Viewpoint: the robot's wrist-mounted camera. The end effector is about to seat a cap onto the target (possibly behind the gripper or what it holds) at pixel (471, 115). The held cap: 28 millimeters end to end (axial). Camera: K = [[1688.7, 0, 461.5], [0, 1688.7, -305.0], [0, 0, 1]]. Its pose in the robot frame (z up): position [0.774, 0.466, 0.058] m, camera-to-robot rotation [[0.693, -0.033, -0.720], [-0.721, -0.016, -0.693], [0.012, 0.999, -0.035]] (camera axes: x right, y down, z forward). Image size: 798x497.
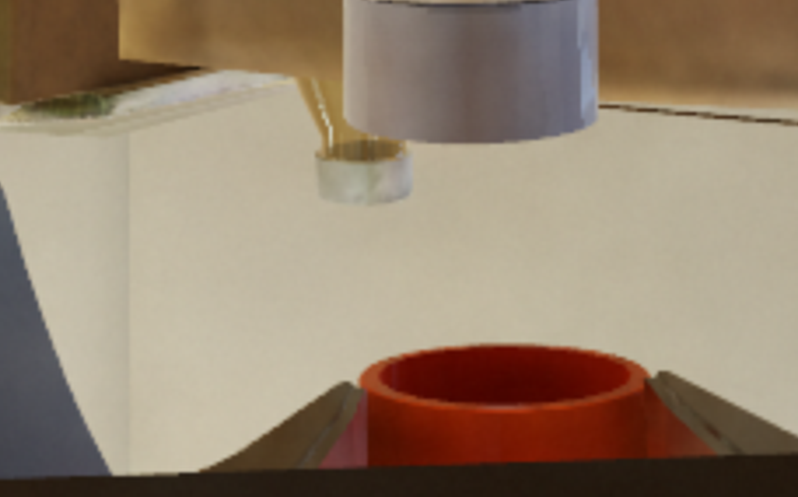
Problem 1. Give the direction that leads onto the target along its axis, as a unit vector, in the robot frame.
[0.00, 0.00, -1.00]
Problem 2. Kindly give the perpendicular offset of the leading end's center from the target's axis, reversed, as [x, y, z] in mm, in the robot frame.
[5.5, 9.2, 0.0]
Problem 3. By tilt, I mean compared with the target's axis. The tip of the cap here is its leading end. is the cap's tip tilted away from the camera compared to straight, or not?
yes
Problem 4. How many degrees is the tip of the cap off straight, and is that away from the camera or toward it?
8°, away from the camera
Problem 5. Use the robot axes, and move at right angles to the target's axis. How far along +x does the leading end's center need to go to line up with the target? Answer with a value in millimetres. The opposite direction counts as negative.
5.5
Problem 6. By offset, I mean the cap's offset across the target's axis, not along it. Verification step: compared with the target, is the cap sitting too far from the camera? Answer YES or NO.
YES
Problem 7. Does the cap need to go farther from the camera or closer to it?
Closer to the camera, by 10.4 mm.
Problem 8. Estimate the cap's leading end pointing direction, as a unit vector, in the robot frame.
[-0.09, -0.09, -0.99]
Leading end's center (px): (504, 373)
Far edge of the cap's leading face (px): (503, 342)
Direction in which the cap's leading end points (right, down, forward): [-0.01, -0.99, 0.17]
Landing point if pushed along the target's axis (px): (501, 90)
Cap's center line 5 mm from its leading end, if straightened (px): (505, 428)
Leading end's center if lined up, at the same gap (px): (475, 418)
